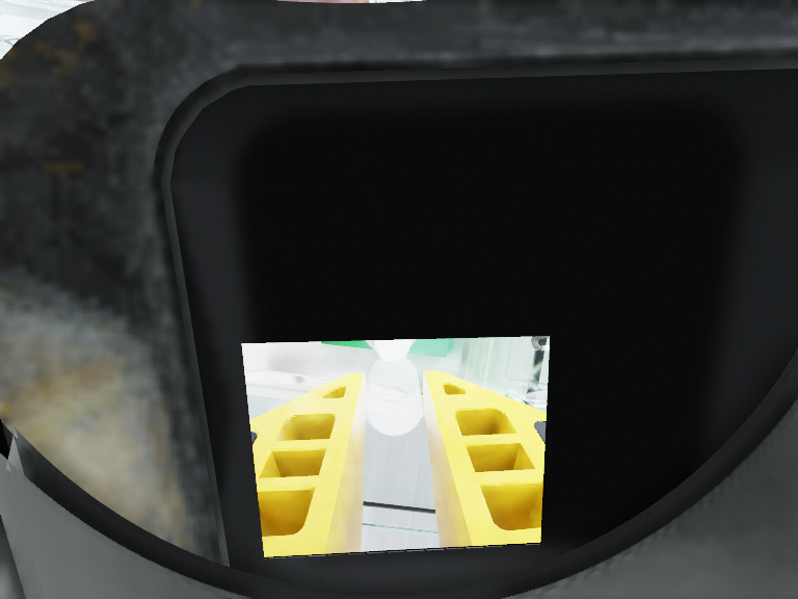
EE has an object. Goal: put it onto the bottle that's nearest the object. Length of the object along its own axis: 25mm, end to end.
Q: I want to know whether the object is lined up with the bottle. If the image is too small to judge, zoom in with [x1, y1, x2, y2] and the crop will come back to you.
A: [320, 280, 470, 430]
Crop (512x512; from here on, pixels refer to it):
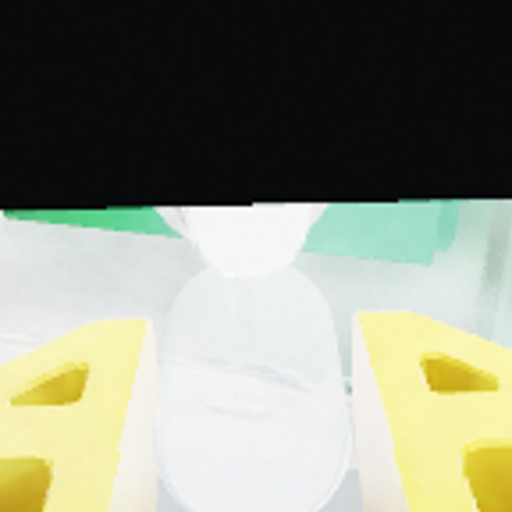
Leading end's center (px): (249, 339)
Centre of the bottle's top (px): (248, 224)
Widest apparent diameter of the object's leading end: 170 px
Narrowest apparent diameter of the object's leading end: 162 px
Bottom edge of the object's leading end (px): (250, 419)
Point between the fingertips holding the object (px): (247, 357)
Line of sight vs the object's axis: 20 deg
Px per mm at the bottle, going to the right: 9.5
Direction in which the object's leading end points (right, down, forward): [-0.02, -0.16, 0.99]

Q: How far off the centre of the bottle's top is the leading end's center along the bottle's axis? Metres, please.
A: Hard to tell from nearly end-on: about 0.0020 to 0.0180 m. A side view would settle it.
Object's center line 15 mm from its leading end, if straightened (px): (251, 391)

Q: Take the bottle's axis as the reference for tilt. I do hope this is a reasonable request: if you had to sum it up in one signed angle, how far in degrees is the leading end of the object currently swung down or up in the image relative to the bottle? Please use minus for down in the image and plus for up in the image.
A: +3°

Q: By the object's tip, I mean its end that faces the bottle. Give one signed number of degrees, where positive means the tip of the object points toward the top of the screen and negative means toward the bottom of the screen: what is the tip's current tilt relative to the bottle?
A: 3

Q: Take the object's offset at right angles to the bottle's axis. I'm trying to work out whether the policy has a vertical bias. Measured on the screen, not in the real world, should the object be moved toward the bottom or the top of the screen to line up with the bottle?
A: Top

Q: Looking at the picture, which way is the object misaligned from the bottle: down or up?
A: Down
